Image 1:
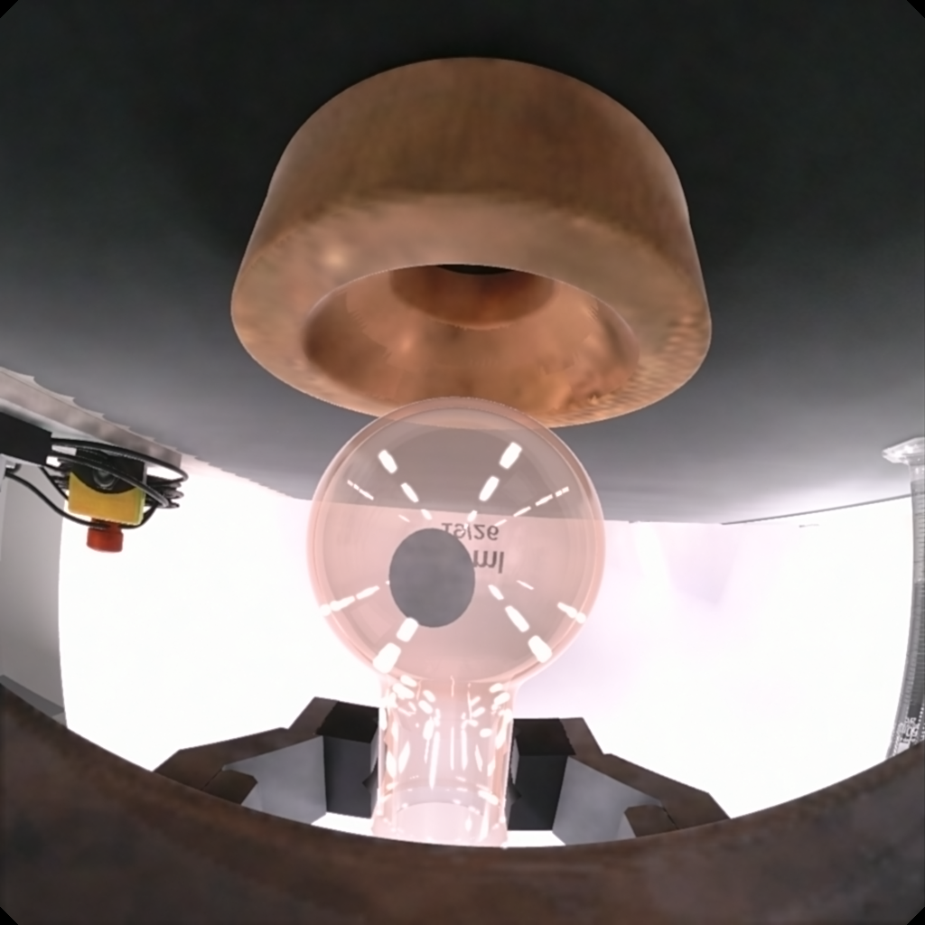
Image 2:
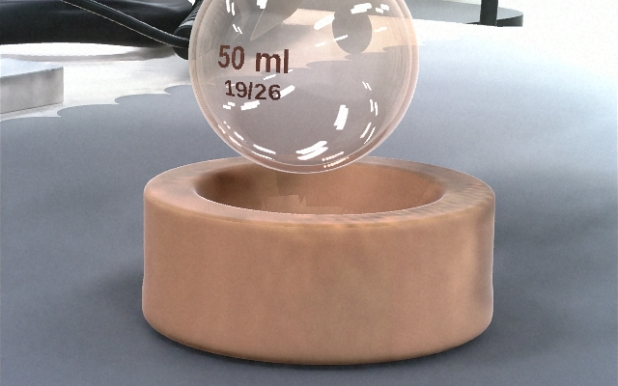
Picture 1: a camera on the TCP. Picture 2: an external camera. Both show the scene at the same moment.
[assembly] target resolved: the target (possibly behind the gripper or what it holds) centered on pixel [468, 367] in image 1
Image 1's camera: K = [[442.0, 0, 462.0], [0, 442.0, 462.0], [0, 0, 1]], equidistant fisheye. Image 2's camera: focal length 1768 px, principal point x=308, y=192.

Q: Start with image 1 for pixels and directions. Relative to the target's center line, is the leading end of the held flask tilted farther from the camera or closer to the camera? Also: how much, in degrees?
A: 2° closer
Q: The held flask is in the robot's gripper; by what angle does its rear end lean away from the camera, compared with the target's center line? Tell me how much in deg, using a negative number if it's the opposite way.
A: 2
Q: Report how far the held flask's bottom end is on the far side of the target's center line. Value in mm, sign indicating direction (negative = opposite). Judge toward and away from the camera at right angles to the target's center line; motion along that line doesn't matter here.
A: 6.2
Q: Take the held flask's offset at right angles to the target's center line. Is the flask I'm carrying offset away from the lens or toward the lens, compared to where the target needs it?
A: It's offset away from the lens.
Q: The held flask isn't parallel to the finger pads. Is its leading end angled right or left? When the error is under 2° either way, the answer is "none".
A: none
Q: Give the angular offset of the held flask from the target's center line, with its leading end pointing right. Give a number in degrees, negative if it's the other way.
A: 0
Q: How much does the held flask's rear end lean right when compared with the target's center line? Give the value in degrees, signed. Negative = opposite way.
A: 0
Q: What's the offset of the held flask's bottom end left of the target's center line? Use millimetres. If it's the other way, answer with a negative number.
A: 0.4
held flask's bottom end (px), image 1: x=463, y=404
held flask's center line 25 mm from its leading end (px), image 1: x=455, y=545
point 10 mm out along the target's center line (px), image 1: x=464, y=424
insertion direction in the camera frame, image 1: [0.06, -0.98, 0.19]
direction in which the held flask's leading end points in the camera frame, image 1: [0.05, -0.99, 0.16]
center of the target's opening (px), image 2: x=319, y=185
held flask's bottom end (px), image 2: x=303, y=170
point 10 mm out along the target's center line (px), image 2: x=320, y=142
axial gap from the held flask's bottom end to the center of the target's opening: 4.5 mm
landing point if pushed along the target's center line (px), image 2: x=303, y=190
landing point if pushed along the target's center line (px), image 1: x=465, y=380
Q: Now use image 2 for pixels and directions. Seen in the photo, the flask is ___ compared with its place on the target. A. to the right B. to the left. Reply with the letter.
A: B
